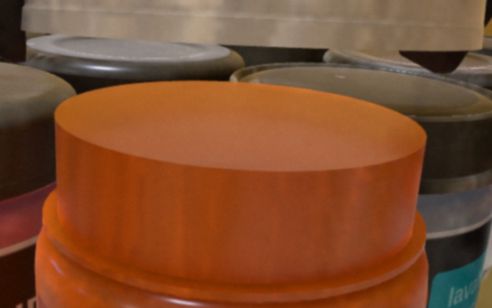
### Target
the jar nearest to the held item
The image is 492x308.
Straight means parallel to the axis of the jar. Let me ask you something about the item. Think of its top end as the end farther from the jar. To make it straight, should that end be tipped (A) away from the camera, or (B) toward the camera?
B

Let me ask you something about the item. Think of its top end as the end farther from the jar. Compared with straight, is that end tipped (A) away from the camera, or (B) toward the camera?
A

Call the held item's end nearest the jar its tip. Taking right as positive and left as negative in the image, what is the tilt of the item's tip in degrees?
2°
